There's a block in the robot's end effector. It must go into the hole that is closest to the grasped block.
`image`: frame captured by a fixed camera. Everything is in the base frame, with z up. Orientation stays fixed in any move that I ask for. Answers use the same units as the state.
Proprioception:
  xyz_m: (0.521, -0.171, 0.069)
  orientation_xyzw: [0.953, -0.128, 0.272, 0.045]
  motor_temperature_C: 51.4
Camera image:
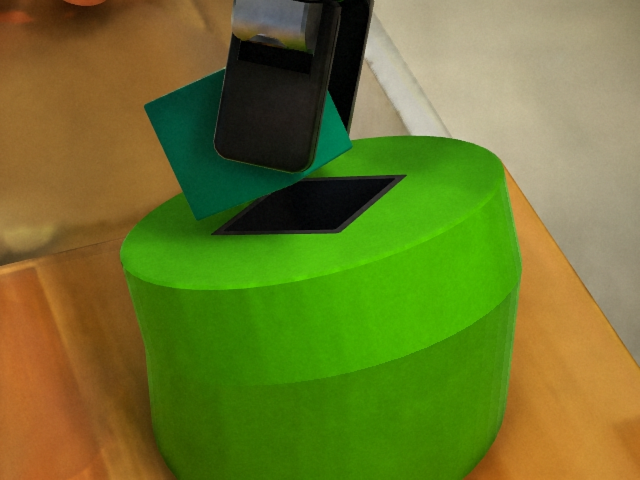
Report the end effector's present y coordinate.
-0.171
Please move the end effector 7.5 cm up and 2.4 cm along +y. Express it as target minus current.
(0.000, 0.024, 0.075)
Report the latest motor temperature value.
51.4 C
